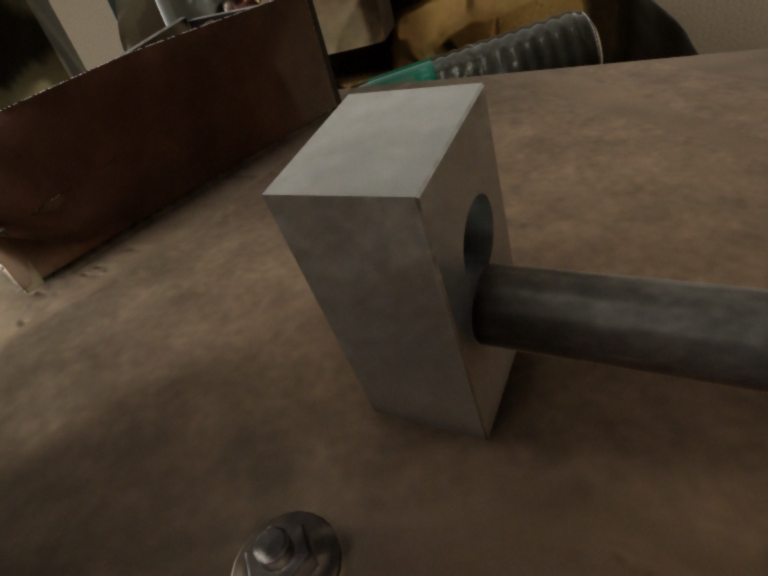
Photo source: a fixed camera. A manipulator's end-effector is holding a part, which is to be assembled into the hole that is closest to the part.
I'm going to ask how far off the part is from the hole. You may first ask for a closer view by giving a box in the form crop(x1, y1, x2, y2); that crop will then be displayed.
crop(328, 80, 768, 520)
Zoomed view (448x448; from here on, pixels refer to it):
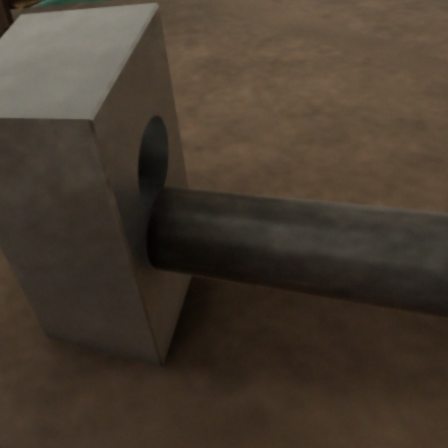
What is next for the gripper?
Move the part 1.51 cm up in the image and 0.65 cm towards the camera. Then push it straight in.
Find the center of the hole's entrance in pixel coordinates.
(154, 162)
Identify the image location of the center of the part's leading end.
(160, 227)
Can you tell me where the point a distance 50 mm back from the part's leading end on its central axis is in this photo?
(405, 260)
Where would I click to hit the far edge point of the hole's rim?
(168, 165)
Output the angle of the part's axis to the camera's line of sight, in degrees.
72°
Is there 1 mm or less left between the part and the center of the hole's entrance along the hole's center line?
Yes
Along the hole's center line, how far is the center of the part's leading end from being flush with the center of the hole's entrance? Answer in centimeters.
0.08 cm
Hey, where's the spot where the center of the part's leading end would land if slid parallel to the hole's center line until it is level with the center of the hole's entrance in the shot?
(157, 227)
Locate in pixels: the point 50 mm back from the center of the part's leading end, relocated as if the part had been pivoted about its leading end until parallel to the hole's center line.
(405, 254)
